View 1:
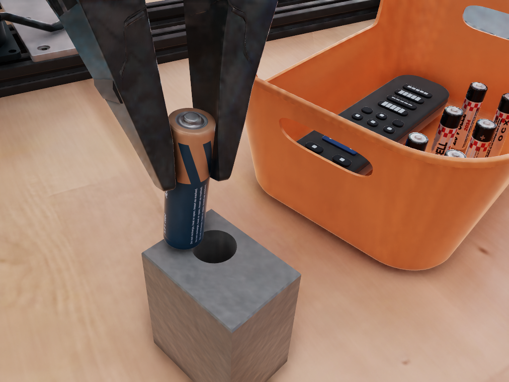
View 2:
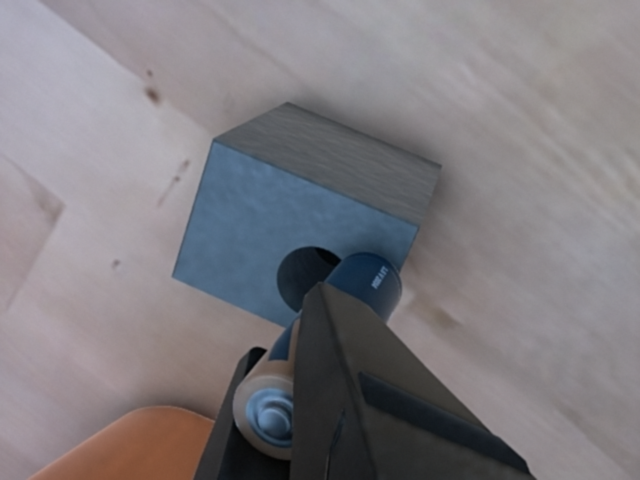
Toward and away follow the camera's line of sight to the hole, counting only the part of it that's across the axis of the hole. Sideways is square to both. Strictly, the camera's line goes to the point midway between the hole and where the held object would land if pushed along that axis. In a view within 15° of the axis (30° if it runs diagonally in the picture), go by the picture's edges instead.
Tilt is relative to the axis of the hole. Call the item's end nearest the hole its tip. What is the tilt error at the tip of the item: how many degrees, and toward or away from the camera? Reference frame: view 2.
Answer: 4° toward the camera

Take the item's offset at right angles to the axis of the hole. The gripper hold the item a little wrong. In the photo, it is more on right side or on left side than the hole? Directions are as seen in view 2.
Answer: Right side

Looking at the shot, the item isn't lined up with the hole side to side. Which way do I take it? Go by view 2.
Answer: Left

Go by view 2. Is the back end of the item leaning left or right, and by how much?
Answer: Left, 4°

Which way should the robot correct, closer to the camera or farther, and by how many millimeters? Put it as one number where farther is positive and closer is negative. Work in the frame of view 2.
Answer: +6.5 mm
